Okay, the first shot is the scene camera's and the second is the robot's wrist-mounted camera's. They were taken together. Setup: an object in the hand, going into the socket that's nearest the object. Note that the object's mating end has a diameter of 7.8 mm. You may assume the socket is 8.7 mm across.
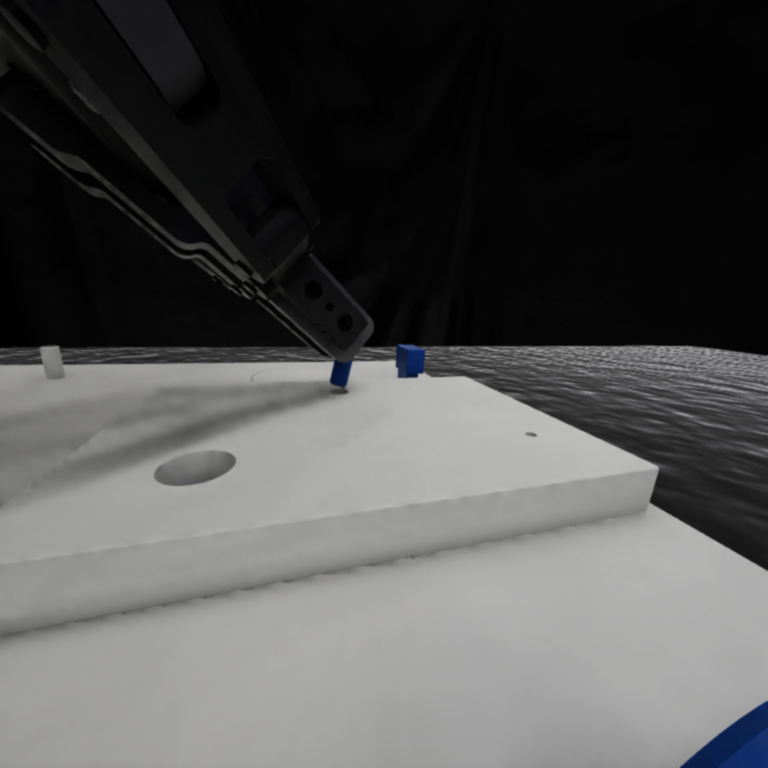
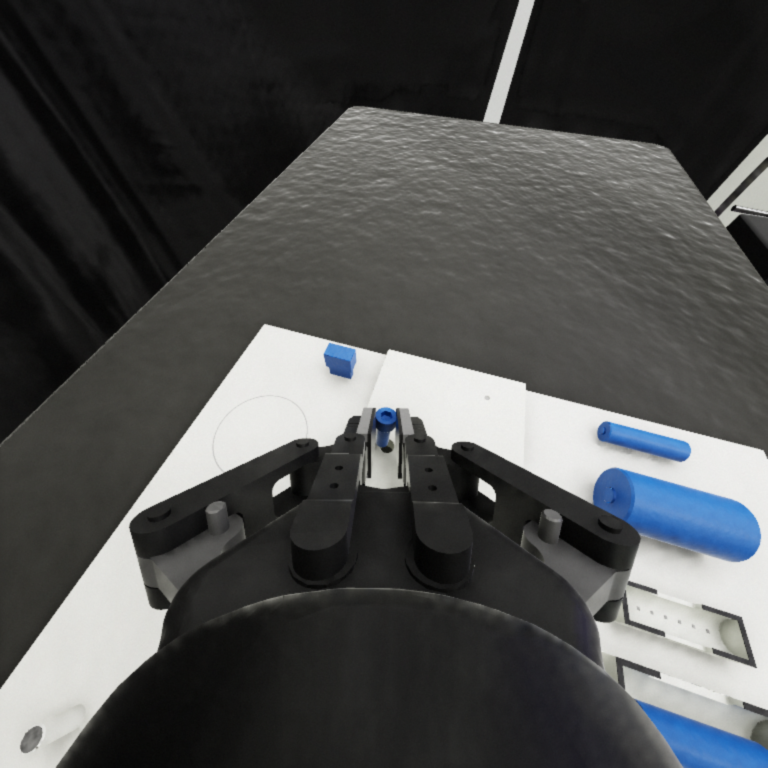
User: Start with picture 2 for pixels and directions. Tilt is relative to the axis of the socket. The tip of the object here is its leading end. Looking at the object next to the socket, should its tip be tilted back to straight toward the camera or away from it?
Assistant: Its tip should be tilted back away from the camera.
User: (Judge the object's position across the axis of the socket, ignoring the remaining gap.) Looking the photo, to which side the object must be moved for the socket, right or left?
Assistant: Right
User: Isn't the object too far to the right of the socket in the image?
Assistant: No
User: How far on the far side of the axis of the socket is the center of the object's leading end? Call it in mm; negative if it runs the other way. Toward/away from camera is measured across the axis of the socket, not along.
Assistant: 1.0
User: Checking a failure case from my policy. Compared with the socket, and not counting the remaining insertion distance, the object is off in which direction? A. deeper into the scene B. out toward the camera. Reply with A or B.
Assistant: A
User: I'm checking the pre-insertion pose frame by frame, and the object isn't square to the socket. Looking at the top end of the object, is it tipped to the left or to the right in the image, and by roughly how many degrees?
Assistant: To the right, about 2.8°
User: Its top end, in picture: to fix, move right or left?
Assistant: left
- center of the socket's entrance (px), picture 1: [338, 391]
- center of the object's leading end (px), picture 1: [337, 384]
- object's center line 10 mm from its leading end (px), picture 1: [343, 362]
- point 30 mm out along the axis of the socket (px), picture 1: [339, 322]
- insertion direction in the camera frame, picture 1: [-0.05, 0.97, 0.26]
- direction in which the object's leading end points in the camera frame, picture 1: [-0.26, 0.95, 0.19]
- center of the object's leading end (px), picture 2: [381, 442]
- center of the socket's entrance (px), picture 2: [387, 445]
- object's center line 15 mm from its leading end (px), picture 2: [384, 428]
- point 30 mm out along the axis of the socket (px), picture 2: [389, 425]
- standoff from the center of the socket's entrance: 2.3 mm
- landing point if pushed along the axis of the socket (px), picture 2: [381, 443]
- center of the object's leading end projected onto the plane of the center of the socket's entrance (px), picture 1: [337, 389]
